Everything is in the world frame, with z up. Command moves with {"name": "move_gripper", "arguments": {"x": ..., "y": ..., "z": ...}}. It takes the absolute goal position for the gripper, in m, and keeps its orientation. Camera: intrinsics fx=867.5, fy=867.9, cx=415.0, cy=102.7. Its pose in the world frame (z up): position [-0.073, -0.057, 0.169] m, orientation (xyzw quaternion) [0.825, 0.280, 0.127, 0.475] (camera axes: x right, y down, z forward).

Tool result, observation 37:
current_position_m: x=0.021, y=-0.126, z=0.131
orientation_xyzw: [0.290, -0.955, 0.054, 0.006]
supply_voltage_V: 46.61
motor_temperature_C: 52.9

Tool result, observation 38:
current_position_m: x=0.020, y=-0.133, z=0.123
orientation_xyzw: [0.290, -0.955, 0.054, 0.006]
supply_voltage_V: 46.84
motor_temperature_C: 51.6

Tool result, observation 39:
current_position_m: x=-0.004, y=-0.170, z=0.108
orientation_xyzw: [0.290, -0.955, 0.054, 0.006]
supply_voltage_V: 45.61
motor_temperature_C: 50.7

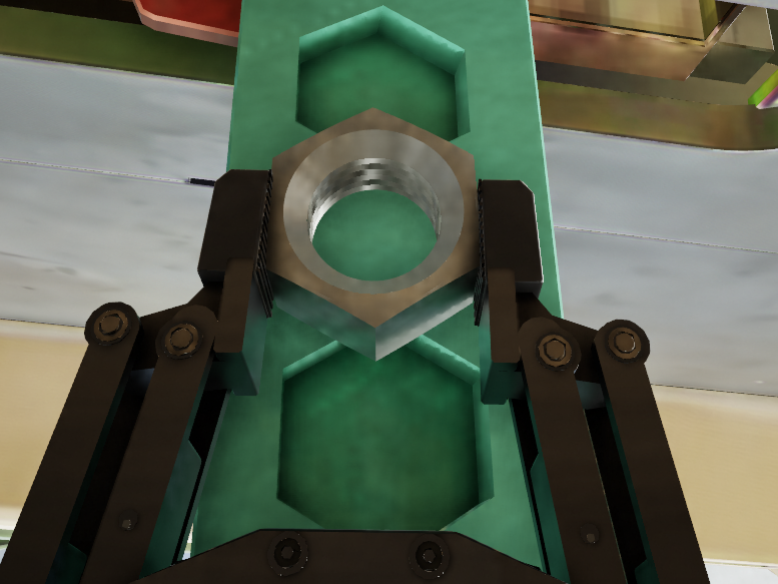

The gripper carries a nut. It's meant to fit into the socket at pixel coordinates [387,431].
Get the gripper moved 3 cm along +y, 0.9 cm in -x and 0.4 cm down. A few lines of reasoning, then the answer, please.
Now at x=-0.004, y=-0.170, z=0.108
Move by x=-0.009, y=0.030, z=-0.004
x: -0.004 - 0.009 = -0.013
y: -0.170 + 0.030 = -0.140
z: 0.108 - 0.004 = 0.104
Answer: {"name": "move_gripper", "arguments": {"x": -0.013, "y": -0.140, "z": 0.104}}
